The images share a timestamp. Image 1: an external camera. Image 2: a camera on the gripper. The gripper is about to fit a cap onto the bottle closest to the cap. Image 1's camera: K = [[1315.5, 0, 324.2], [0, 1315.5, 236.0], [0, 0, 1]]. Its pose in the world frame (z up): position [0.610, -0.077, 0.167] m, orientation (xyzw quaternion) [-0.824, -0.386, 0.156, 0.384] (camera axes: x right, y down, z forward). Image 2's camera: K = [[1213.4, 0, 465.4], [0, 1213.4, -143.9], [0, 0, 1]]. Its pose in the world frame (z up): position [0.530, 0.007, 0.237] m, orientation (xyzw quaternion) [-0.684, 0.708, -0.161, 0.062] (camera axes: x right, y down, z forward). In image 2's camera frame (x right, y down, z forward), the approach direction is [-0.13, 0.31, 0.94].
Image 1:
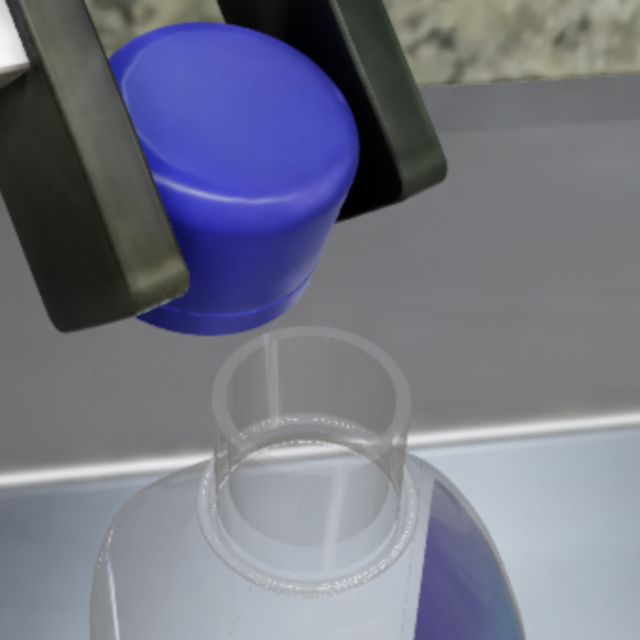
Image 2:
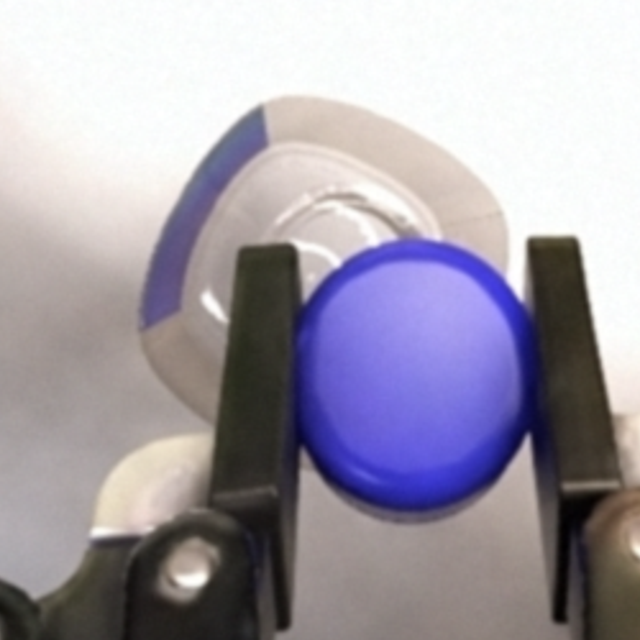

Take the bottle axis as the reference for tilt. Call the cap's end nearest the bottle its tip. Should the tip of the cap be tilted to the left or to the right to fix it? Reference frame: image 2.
The tip should be tilted to the left.
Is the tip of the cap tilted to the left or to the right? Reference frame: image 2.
The tip is tilted to the right.
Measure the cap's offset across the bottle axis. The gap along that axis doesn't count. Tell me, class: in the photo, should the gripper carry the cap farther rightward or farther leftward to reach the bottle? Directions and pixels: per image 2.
It should carry it farther leftward.
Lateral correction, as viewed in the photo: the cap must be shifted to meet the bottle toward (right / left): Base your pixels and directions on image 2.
Left
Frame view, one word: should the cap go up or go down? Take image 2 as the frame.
up
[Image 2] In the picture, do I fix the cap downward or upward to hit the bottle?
Fix it upward in the picture.
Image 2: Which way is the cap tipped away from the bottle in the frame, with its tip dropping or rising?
dropping
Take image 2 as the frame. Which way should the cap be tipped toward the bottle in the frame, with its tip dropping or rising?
rising
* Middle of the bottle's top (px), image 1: (311, 396)
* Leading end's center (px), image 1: (193, 233)
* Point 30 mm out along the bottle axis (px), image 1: (320, 215)
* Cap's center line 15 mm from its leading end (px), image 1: (218, 149)
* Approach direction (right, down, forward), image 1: [-0.04, 0.75, 0.66]
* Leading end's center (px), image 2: (412, 395)
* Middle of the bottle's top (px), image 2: (348, 279)
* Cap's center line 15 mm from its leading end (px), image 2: (413, 373)
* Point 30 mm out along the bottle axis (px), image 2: (358, 282)
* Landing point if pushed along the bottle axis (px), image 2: (399, 380)
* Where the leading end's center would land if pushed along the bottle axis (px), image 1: (198, 356)
